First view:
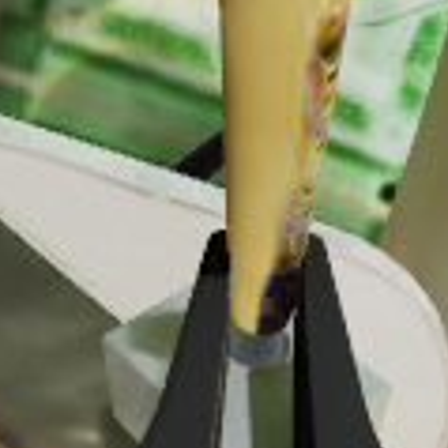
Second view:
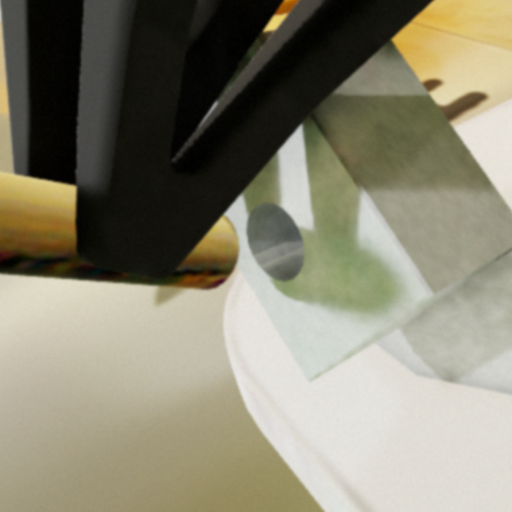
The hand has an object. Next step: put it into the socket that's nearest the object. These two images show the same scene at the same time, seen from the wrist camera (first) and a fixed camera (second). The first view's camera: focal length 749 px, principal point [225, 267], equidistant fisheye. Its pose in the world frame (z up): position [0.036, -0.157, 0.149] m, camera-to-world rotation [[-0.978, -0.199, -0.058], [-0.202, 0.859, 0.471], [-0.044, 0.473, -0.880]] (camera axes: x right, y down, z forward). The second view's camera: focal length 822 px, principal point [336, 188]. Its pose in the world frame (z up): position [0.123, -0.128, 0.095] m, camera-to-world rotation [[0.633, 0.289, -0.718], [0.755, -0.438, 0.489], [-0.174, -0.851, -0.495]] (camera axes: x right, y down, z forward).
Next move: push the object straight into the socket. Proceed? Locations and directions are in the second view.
Not yet. Swing the object's rear end 20° down in the image and 13° farther from the camera, pivoting on its leading end. Move the object 0.24 cm down in the image and 0.12 cm farther from the camera. Then push it straight in.
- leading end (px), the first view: [261, 307]
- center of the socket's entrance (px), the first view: [257, 342]
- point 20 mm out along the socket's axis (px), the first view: [262, 273]
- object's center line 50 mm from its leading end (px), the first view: [271, 177]
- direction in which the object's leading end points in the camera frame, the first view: [0.02, 0.39, 0.92]
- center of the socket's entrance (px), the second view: [274, 242]
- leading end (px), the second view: [214, 250]
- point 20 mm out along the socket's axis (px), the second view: [183, 280]
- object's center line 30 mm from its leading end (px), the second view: [51, 229]
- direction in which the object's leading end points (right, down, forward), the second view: [0.59, 0.15, 0.79]
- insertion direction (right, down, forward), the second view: [0.66, -0.25, 0.71]
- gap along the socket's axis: 1.34 cm
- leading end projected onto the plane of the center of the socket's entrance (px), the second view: [273, 227]
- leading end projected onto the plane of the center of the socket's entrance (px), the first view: [257, 352]
